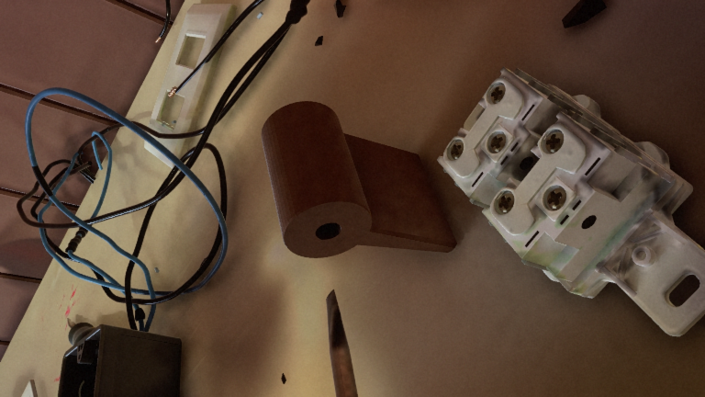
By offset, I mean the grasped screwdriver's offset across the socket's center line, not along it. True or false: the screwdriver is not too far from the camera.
True
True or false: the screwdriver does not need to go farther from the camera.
False
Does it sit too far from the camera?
No.
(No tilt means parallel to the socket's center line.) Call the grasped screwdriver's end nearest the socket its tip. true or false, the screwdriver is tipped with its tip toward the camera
false
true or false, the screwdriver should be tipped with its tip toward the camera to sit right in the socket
true
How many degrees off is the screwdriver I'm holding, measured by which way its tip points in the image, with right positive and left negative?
3.3°
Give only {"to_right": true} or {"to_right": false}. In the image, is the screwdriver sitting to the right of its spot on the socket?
{"to_right": false}
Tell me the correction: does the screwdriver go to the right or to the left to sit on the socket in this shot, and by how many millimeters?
To the right, 4.0 millimeters
